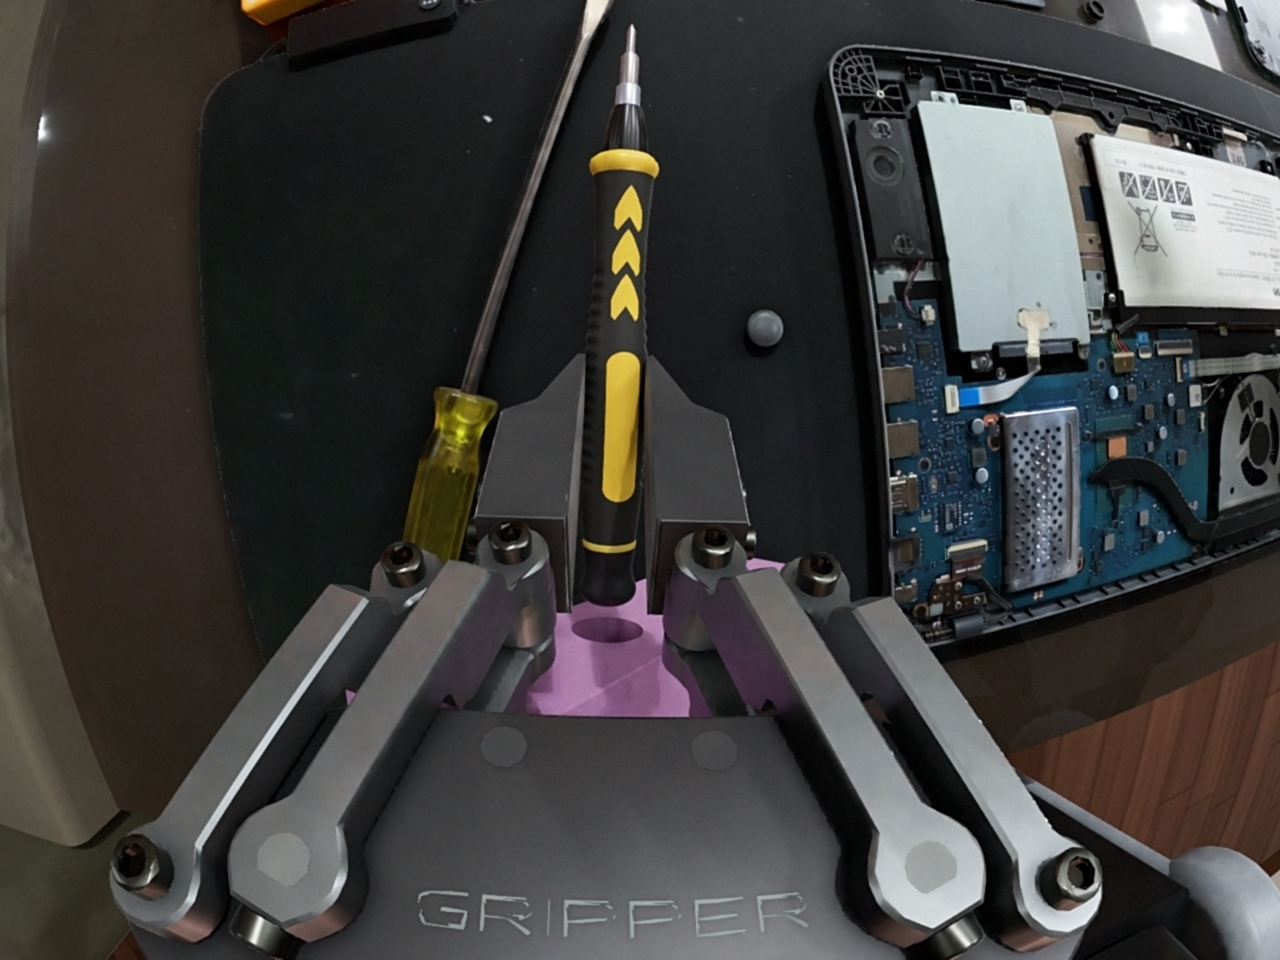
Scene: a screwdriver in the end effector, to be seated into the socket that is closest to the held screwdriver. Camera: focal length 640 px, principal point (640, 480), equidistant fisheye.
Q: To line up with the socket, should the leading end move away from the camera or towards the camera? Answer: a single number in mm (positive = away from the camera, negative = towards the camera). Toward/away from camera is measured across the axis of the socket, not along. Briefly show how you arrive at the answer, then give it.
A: Leading end at (607, 599), socket at (607, 629)
Gap along the axis ≈ 11.1 mm
Pushed straight in, it lands at (605, 643)
Its miss has a component of 14.7 px towards the camera
Scale that way ≈ 1.51 px/mm
Offset = 14.7 / 1.51 = 9.7 mm
=> 9.7
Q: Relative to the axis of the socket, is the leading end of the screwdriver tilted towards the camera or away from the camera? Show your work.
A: If it were straight, the screwdriver would be seen about 72° from end-on
It's seen about 67° from end-on
Its rear end leans 72 - 67 = 5° towards the camera, so its leading end points away from the camera
=> Away
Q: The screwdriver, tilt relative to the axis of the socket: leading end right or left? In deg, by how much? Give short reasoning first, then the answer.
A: Leading end at (607, 599)
50 mm back along its center line: (614, 380)
If it were straight, that would be at (617, 380)
The difference has a component of 2.6 px left
At about 4.62 px/mm, that's 2.6 / 4.62 = 0.6 mm
Its rear end leans asin(0.6 / 50) = 1° that way, so its leading end points right
=> 1° right
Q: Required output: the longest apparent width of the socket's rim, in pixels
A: 72
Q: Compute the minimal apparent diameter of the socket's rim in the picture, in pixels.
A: 26
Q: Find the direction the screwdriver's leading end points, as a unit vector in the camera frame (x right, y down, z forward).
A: [-0.04, 0.98, 0.21]
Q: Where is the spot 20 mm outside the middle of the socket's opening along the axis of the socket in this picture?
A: (610, 552)
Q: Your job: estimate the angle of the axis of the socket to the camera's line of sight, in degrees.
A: 69
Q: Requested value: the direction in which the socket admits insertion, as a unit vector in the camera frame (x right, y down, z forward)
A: [-0.05, 0.99, 0.13]
